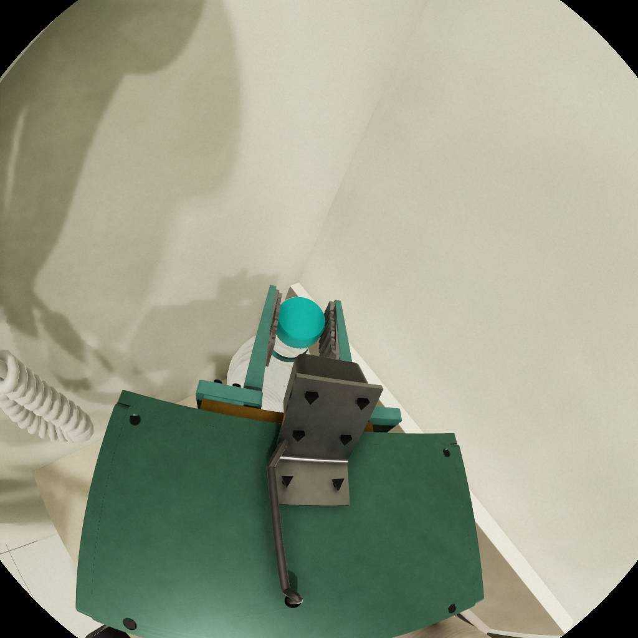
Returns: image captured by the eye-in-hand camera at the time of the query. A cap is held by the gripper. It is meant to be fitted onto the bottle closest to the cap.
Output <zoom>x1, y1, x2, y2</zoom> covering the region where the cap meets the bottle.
<zoom>240, 280, 340, 380</zoom>
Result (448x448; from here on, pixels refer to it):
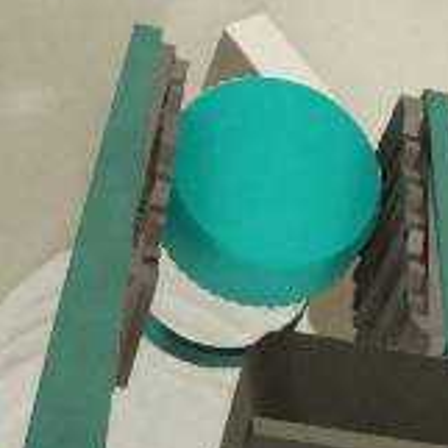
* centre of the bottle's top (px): (235, 228)
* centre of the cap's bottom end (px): (257, 206)
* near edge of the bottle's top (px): (201, 301)
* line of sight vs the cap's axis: 31°
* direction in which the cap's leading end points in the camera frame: [-0.29, 0.48, 0.83]
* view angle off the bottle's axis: 37°
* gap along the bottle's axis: 3.5 mm
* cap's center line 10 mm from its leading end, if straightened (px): (276, 166)
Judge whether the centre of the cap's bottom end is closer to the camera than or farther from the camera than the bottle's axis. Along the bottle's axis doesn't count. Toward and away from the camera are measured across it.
farther
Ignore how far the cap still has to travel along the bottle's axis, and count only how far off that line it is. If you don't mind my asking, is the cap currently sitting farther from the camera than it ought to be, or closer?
farther
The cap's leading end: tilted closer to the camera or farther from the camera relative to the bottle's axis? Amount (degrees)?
8° farther
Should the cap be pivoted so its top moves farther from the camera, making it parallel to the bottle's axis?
yes
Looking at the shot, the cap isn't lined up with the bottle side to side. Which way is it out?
Right
